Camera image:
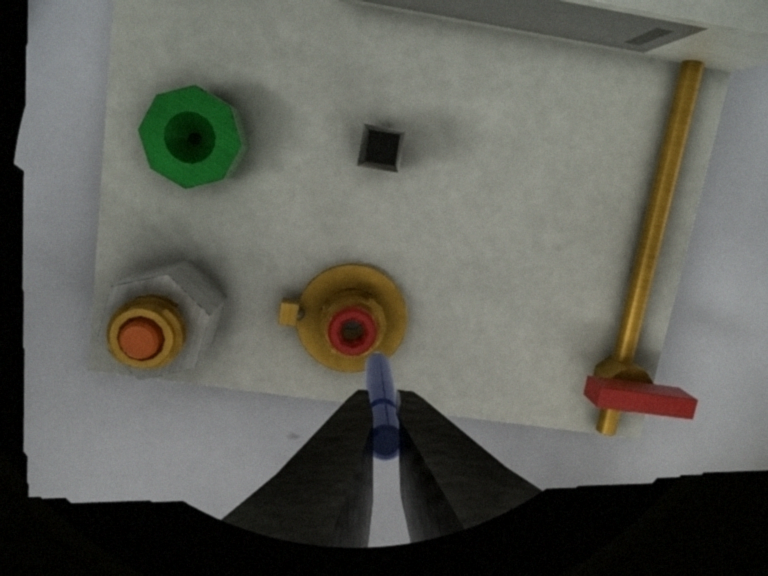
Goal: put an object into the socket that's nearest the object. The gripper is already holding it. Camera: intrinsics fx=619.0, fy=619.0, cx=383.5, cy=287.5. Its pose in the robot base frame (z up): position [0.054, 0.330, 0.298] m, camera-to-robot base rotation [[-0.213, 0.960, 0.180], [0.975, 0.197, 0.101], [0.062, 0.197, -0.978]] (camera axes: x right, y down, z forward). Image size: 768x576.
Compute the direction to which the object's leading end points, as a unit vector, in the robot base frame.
[0.07, 0.04, -1.00]
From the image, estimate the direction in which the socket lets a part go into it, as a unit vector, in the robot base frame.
[0.00, 0.00, -1.00]
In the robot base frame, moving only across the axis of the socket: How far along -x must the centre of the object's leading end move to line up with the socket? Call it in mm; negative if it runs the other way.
-1
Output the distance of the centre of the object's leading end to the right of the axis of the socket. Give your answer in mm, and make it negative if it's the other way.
7
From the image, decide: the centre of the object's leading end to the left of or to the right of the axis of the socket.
Right
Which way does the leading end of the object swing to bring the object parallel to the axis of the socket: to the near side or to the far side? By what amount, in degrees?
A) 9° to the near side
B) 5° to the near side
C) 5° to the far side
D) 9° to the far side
B
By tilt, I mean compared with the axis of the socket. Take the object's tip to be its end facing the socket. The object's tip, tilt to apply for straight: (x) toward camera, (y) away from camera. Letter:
x
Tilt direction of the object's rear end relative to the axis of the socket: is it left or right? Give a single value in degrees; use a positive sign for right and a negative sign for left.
-1
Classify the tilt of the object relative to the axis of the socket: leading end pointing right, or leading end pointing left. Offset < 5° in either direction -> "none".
none
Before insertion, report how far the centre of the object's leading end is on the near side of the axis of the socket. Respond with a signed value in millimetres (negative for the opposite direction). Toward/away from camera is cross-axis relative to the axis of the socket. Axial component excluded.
-2
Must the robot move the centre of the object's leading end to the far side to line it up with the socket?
No
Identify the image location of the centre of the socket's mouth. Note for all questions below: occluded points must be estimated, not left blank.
[352, 333]
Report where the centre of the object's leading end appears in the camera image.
[376, 356]
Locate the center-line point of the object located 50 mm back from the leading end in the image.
[381, 403]
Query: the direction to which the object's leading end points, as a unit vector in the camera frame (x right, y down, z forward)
[-0.04, -0.12, 0.99]
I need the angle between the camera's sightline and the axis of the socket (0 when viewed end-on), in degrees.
16°
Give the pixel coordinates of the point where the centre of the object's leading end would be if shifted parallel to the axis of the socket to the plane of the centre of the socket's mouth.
[373, 335]
